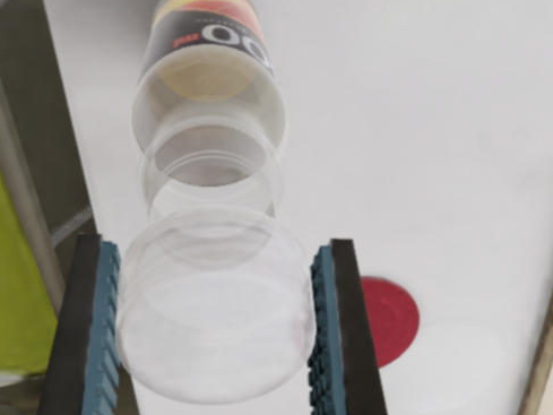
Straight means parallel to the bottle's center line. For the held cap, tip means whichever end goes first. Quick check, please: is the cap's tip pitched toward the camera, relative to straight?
Yes
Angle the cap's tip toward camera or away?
away
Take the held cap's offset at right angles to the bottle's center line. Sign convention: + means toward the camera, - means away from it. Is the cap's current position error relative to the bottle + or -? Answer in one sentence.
The error is -.
